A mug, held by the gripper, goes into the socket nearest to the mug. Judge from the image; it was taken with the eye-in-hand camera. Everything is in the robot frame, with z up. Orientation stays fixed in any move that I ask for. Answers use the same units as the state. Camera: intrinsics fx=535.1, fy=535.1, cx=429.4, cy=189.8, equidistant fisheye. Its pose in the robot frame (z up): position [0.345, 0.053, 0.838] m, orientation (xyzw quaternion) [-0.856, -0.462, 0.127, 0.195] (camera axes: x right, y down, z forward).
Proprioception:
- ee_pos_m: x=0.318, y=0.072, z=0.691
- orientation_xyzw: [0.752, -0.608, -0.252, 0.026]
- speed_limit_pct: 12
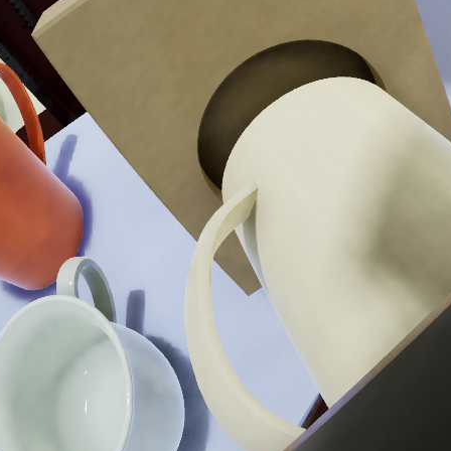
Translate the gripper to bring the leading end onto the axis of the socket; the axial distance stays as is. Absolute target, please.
x=0.316, y=0.072, z=0.697
